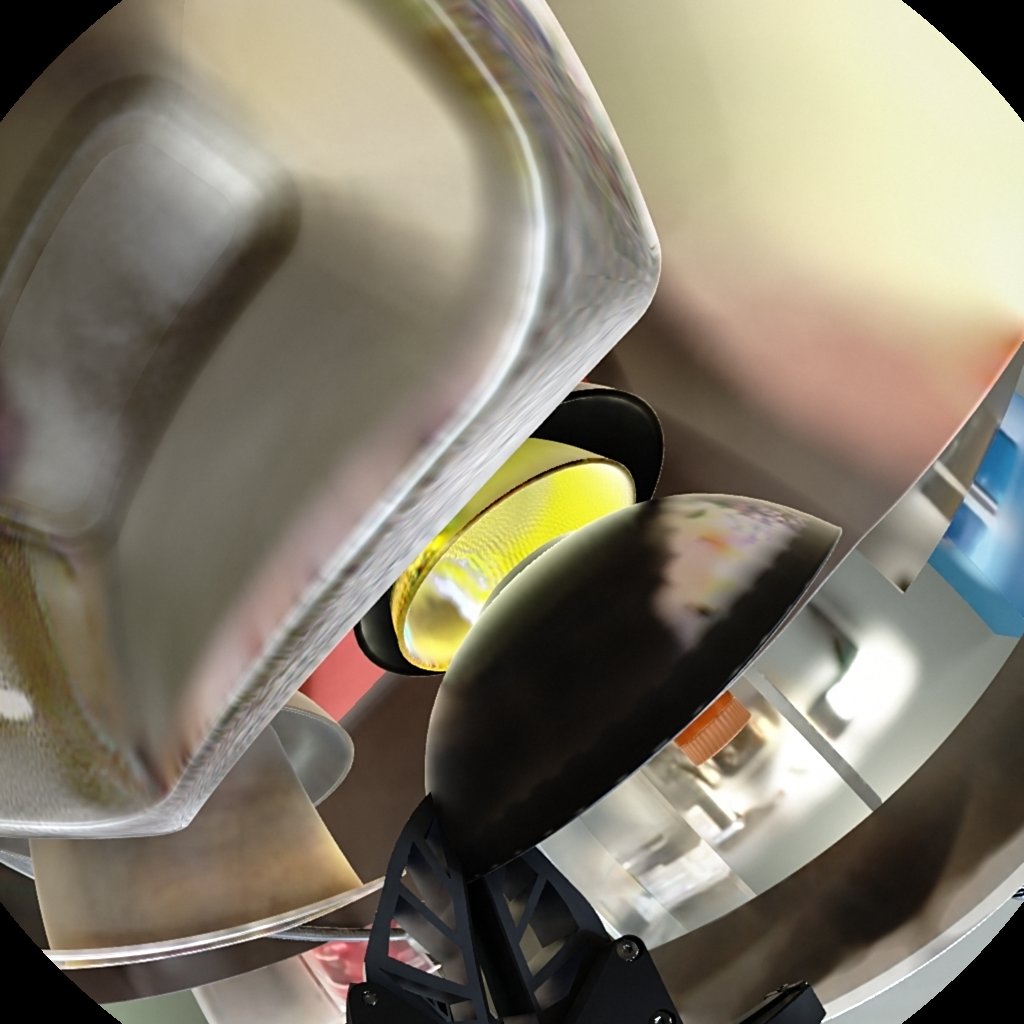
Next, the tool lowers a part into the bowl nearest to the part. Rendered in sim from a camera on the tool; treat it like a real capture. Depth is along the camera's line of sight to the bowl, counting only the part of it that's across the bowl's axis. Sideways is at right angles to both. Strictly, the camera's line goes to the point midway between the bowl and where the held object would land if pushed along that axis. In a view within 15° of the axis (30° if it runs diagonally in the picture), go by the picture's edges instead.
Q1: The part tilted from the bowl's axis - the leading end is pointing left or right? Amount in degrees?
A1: left, 1.3°

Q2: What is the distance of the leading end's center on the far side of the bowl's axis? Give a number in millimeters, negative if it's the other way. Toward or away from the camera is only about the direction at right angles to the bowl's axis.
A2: +6

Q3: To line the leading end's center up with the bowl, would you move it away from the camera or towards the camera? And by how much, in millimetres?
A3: towards, 6 mm

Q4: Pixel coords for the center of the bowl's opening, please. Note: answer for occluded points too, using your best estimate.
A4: (528, 578)

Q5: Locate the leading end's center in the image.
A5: (540, 592)

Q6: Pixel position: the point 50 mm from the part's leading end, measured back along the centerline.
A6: (627, 684)

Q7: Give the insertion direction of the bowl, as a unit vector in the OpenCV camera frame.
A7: [-0.58, -0.61, 0.54]

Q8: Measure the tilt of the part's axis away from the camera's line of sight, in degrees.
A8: 67.7°

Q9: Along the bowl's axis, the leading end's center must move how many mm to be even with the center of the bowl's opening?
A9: 5 mm

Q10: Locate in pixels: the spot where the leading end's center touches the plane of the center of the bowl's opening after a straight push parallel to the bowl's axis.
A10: (532, 582)
